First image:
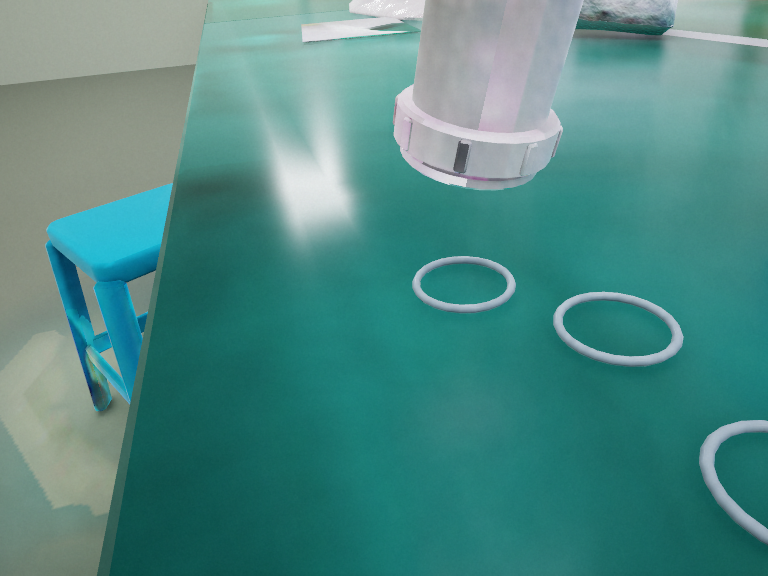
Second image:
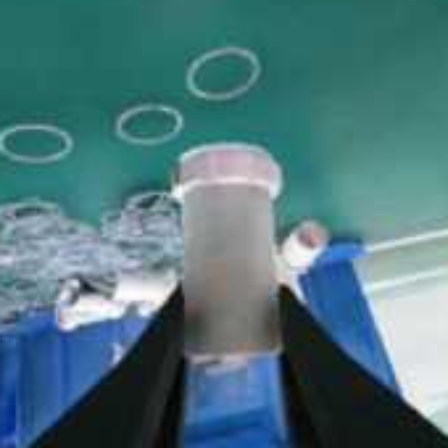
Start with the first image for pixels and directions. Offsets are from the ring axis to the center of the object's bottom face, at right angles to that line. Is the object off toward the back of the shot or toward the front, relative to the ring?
Toward the front

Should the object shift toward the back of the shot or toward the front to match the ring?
Toward the back

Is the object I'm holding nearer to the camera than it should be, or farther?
It's nearer than it should be.

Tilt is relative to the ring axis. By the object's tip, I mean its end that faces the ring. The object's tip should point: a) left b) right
b

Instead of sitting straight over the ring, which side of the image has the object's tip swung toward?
Left

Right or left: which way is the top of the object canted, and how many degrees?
Right, 11 degrees

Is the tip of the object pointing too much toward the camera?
No

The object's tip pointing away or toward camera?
away

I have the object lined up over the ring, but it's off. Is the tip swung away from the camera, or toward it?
Away from the camera.
